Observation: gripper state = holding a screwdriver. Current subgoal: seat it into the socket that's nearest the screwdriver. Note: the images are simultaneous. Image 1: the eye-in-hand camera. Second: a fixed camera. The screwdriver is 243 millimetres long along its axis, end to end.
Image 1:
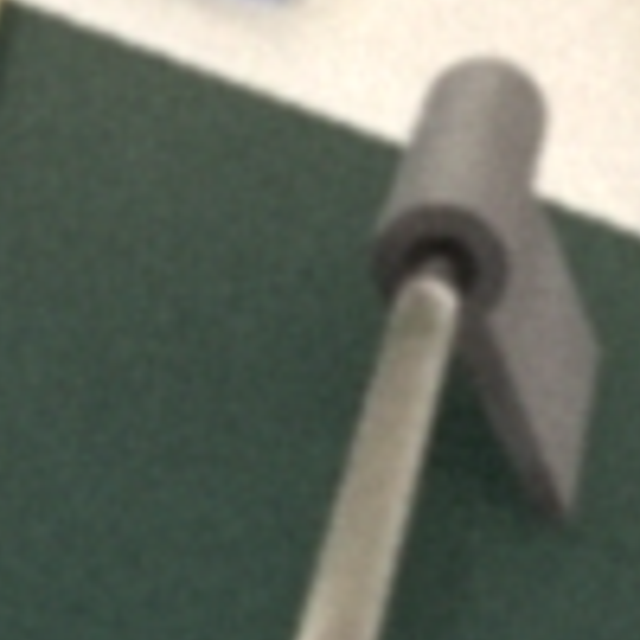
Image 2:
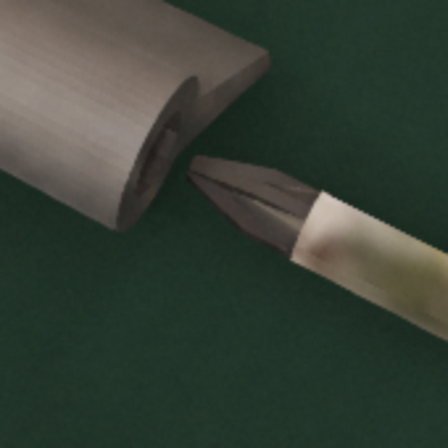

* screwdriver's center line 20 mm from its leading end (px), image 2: [431, 286]
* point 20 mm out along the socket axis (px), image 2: [390, 273]
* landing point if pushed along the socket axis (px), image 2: [156, 149]
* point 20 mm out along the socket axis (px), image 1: [415, 349]
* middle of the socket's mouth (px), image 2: [158, 153]

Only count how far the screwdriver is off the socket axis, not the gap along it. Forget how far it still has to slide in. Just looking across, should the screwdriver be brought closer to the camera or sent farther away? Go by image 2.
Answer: farther away
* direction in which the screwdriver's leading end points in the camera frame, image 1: [0.19, -0.50, 0.85]
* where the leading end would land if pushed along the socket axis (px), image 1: [441, 253]
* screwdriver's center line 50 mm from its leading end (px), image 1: [380, 505]
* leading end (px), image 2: [190, 167]
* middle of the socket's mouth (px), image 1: [439, 267]
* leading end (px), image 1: [438, 265]

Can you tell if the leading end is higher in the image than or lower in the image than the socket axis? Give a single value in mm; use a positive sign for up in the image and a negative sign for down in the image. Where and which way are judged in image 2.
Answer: 0

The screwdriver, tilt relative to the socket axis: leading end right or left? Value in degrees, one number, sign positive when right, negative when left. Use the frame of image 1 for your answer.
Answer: -1.3

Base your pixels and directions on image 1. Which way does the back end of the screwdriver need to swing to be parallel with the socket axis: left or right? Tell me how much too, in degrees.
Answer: left, 1.3°
